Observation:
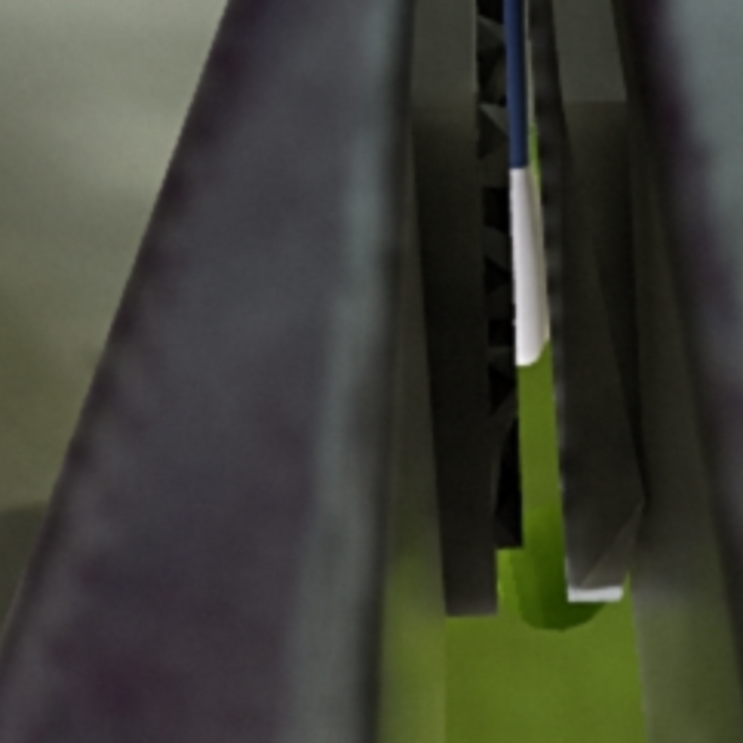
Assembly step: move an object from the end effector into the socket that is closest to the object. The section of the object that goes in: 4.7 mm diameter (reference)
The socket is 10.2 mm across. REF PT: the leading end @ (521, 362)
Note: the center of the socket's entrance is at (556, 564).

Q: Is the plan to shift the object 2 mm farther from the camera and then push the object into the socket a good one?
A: No. Swing the object's back end 7 deg left and 20 deg closer to the camera, pivoting on its leading end. Then make that move, and slide it straight in.
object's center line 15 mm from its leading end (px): (514, 161)
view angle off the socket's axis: 30 deg
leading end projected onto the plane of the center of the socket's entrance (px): (559, 591)
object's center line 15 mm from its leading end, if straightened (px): (496, 212)
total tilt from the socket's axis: 21 deg
